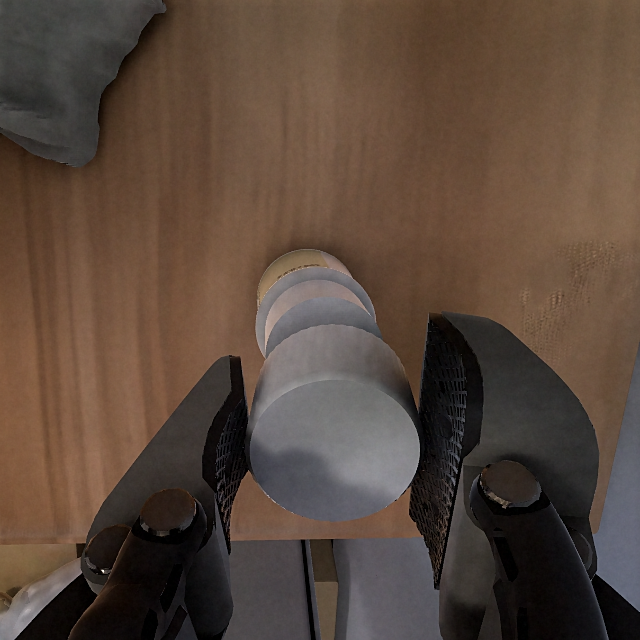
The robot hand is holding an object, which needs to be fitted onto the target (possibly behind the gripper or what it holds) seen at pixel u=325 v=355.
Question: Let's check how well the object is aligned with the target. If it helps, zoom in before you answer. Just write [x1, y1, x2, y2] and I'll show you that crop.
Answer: [190, 280, 450, 540]
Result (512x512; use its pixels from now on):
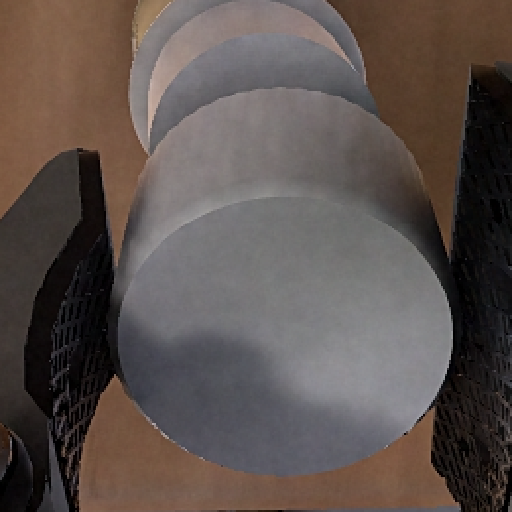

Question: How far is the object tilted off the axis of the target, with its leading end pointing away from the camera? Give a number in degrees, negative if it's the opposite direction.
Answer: -5

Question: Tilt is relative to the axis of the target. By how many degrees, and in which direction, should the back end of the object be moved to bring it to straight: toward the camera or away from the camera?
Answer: 5°, toward the camera

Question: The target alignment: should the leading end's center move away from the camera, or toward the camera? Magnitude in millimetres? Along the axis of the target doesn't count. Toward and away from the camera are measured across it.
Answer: toward, 3.8 mm

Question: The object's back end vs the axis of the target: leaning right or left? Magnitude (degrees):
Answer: left, 7°

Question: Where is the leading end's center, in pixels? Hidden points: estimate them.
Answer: (280, 224)

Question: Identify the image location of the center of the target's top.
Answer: (266, 147)

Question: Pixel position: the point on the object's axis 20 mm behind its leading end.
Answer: (284, 321)

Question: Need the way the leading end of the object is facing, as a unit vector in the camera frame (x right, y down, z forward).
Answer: [0.00, -0.38, 0.92]

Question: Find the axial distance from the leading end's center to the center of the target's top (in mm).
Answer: 17.0 mm

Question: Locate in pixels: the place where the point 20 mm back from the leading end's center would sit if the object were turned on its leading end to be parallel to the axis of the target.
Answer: (303, 301)
